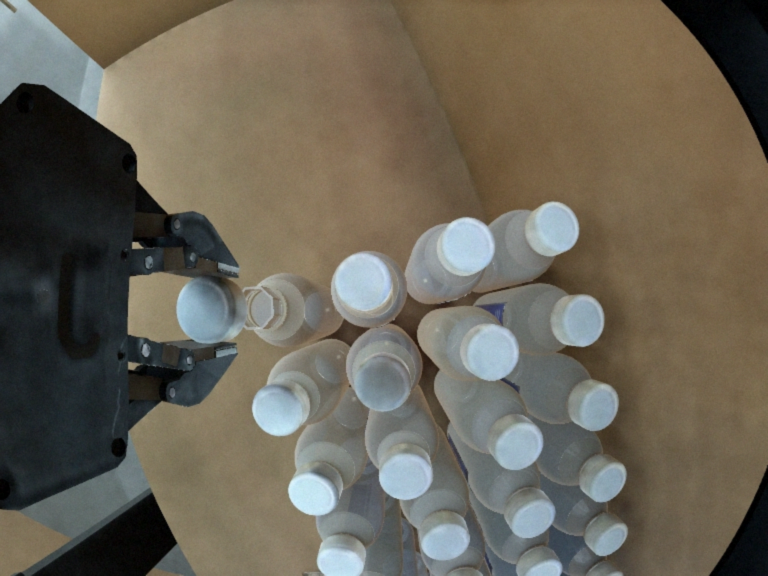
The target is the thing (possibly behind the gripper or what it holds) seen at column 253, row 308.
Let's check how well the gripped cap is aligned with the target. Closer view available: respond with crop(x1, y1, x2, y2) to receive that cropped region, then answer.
crop(180, 230, 330, 380)
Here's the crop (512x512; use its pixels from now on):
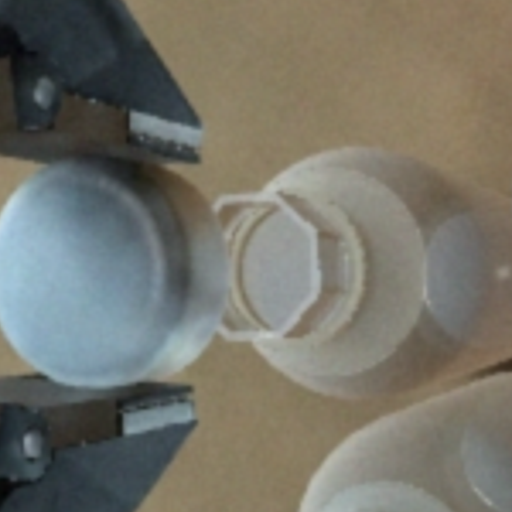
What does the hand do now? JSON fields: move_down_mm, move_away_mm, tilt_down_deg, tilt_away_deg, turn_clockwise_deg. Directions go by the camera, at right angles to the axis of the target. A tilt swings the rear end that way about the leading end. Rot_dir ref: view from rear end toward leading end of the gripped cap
{"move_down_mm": -1.7, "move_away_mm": -6.2, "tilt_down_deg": 0, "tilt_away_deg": 3, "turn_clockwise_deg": 0}
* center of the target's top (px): [251, 266]
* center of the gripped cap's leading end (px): [133, 271]
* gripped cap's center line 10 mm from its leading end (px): [104, 271]
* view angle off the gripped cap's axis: 25 deg
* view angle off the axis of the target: 23 deg
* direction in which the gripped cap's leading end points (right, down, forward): [-0.04, 0.07, 1.00]
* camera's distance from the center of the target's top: 20.7 cm
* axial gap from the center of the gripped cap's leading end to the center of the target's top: 31.9 mm
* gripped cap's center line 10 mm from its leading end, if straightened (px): [100, 270]
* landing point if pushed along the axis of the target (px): [218, 274]
